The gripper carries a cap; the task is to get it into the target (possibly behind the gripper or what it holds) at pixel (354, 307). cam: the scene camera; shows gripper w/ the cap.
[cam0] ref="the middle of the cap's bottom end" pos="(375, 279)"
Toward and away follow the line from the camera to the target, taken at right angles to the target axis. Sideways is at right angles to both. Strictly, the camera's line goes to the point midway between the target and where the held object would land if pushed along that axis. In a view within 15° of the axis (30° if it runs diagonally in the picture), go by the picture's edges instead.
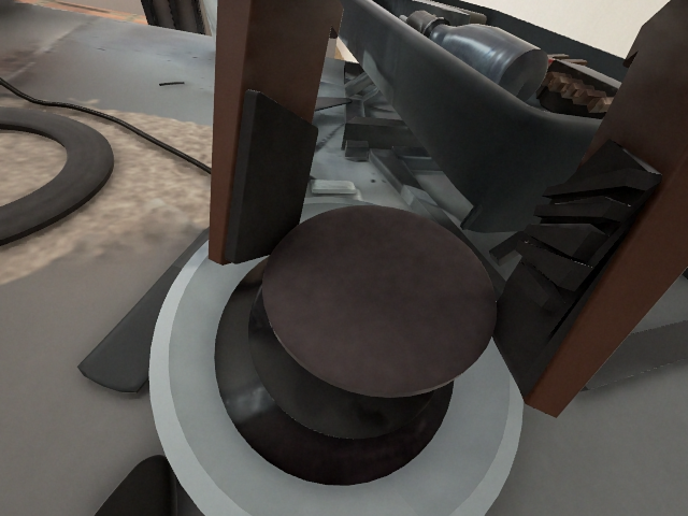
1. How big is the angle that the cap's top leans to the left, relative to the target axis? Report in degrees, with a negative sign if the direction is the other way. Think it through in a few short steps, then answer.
Bottom at (375, 279)
10 mm back along its center line: (380, 254)
If it were straight, that would be at (387, 257)
The difference has a component of 7.4 px to the left
At about 4.19 px/mm, that's 7.4 / 4.19 = 1.8 mm
Its top leans asin(1.8 / 10) = 10° that way, so its bottom points to the right
Answer: 10
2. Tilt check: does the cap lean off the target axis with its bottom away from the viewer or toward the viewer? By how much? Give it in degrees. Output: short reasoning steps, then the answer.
If it were straight, the cap would be seen about 38° from end-on
It's seen about 39° from end-on
Its top leans 39 - 38 = 1° away from the viewer, so its bottom points toward the viewer
Answer: toward, 1 degree
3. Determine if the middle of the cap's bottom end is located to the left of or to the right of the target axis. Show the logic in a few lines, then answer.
Bottom at (375, 279), target at (354, 307)
Gap along the axis ≈ 17.9 mm
Pushed straight in, it lands at (359, 309)
Its miss has a component of 5.7 px to the right
Scale that way ≈ 3.09 px/mm
Offset = 5.7 / 3.09 = 1.8 mm
Answer: right
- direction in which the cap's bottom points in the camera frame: [-0.03, 0.69, 0.72]
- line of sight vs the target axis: 30 degrees
